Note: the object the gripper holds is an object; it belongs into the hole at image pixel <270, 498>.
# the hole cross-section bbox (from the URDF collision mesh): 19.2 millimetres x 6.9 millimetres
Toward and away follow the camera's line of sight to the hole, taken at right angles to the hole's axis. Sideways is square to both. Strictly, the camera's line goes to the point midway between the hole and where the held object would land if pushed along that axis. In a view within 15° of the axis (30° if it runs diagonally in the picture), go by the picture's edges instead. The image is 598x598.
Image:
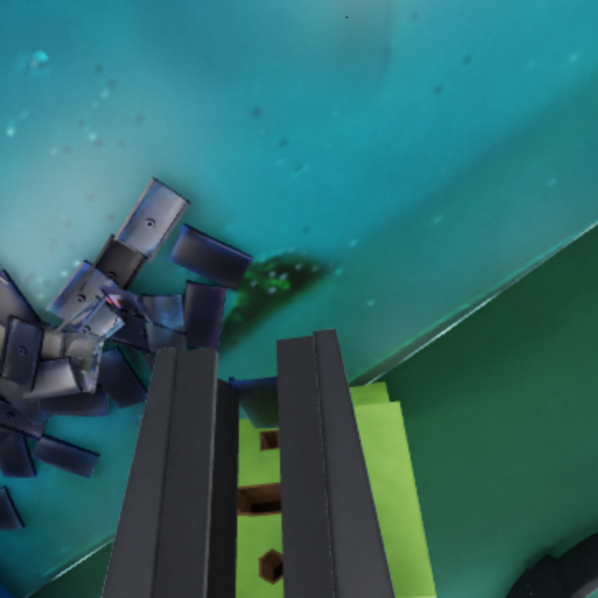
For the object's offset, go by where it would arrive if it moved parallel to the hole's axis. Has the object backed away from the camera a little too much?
Yes

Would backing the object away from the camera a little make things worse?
Yes

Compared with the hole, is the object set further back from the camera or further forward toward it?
Further back

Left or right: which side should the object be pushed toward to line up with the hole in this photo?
left
